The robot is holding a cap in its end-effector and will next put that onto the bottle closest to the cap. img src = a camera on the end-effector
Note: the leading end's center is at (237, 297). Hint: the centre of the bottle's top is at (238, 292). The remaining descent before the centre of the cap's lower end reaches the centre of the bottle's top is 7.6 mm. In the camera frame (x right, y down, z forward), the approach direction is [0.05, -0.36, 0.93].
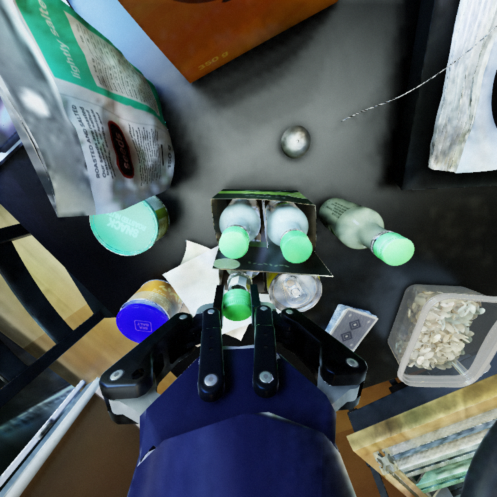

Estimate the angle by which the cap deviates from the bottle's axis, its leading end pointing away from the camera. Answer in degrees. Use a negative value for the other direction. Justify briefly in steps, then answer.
If it were straight, the cap would be seen about 35° from end-on
It's seen about 51° from end-on
Its tail end leans 51 - 35 = 16° away from the camera, so its leading end points towards the camera
Answer: -16
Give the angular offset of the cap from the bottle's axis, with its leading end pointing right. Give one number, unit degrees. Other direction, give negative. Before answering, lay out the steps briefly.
Leading end at (237, 297)
10 mm back along its center line: (237, 306)
If it were straight, that would be at (236, 303)
The difference has a component of 1.7 px right
At about 1.16 px/mm, that's 1.7 / 1.16 = 1.5 mm
Its tail end leans asin(1.5 / 10) = 9° that way, so its leading end points left
Answer: -9
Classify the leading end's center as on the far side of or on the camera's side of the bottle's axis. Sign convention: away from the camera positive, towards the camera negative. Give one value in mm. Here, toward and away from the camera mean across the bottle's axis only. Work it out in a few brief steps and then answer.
Leading end at (237, 297), bottle at (238, 292)
Gap along the axis ≈ 7.6 mm
Pushed straight on, it lands at (238, 292)
Its miss has a component of 0.0 px towards the camera
Scale that way ≈ 0.91 px/mm
Offset = 0.0 / 0.91 = 0.0 mm
Answer: 0.0
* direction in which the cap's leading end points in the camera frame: [-0.05, -0.61, 0.79]
